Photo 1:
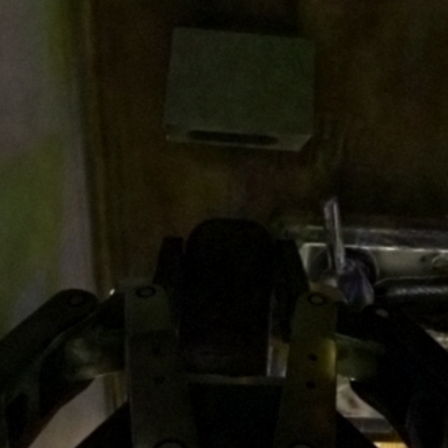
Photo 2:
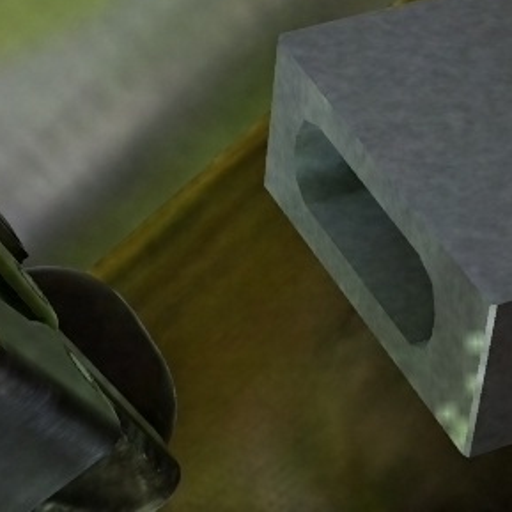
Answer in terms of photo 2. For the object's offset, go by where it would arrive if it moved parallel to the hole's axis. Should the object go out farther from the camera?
No

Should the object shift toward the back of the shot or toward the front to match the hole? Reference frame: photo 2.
Toward the front

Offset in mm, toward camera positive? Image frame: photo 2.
-3 mm

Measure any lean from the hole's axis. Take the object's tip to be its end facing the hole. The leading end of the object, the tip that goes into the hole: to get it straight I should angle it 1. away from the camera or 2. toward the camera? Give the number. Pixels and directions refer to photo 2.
1

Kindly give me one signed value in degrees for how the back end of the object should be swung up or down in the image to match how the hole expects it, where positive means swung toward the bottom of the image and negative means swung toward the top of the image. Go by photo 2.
-8°

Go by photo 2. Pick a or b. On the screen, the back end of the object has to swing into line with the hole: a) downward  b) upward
b

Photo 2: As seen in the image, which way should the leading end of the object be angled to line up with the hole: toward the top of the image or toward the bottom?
bottom

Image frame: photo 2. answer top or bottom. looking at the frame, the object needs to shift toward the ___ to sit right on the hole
top
